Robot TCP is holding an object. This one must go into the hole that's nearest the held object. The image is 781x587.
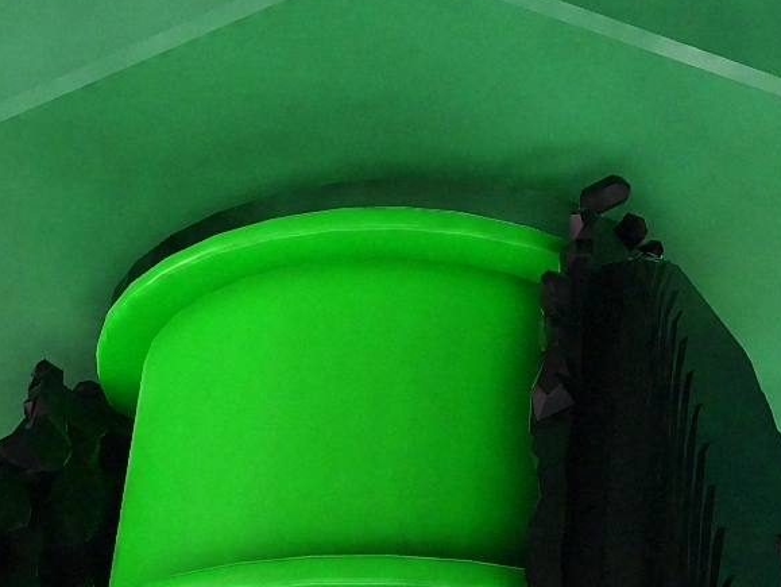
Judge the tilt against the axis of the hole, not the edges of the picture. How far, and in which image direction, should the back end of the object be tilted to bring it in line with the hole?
3.9° to the right

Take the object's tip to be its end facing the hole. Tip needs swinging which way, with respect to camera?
Toward the camera.

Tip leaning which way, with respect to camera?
Away from the camera.

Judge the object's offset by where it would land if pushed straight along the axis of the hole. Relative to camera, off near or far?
Near
